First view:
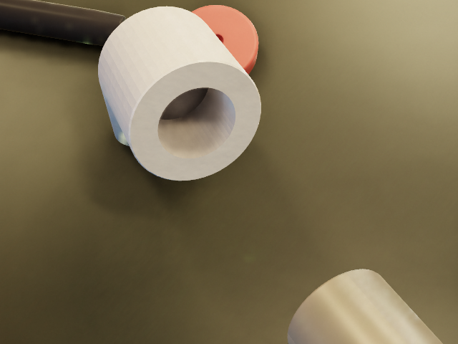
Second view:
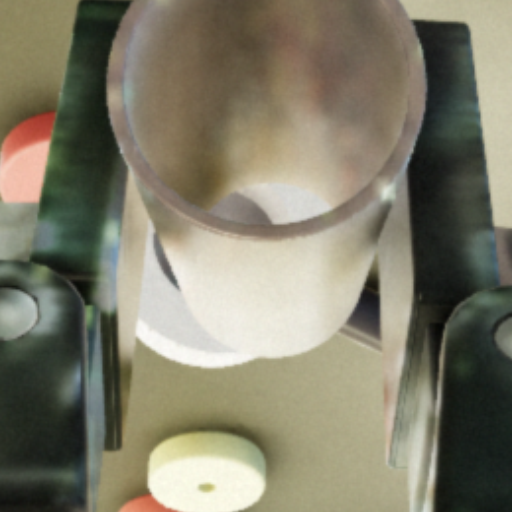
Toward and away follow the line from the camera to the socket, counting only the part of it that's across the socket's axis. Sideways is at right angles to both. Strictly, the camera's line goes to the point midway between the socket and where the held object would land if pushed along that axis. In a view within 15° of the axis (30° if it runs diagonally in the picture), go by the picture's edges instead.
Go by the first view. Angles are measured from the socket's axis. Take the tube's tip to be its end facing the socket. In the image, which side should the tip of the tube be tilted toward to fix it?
Right
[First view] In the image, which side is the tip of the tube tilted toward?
Left
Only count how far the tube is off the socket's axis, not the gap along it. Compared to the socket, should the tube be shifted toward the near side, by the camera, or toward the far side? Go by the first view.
Toward the far side, 17.6 mm.
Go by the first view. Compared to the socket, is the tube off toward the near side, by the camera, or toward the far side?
Toward the near side, 17.6 mm.
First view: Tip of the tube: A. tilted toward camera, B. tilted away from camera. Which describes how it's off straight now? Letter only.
A
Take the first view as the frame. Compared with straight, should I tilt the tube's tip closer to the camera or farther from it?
Farther from the camera.
